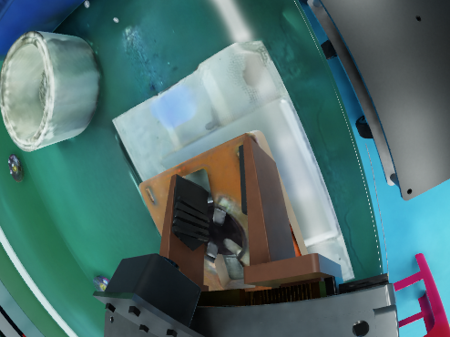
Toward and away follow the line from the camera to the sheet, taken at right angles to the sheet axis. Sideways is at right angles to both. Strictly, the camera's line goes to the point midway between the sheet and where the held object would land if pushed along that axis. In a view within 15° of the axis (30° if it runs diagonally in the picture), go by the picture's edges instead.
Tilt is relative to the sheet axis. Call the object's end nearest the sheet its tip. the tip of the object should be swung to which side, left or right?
left
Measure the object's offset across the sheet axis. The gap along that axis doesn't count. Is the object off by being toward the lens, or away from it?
Away from the lens, 6.5 mm.
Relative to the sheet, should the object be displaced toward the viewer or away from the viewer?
Toward the viewer
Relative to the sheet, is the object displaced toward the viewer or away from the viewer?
Away from the viewer
